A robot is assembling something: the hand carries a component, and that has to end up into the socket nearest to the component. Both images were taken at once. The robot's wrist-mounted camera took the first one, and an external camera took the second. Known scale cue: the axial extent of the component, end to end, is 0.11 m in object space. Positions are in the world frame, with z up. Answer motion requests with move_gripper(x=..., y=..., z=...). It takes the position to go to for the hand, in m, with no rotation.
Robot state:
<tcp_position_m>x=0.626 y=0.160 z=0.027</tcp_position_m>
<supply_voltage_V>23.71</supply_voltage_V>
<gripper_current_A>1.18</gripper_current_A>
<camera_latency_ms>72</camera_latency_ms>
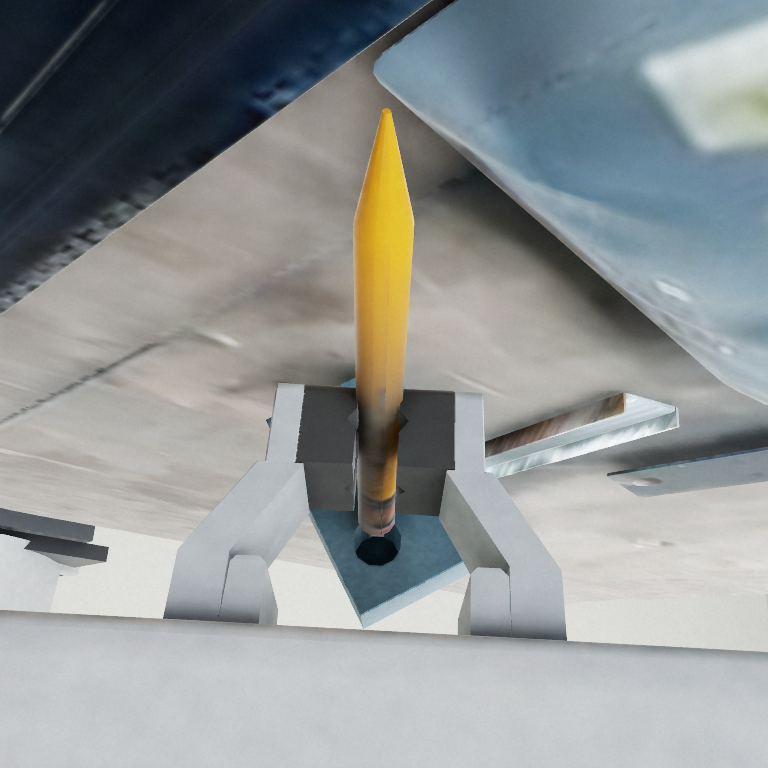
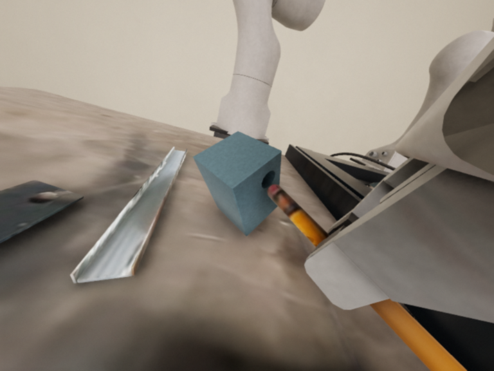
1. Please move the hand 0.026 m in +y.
move_gripper(x=0.626, y=0.186, z=0.027)
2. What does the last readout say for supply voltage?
23.71 V
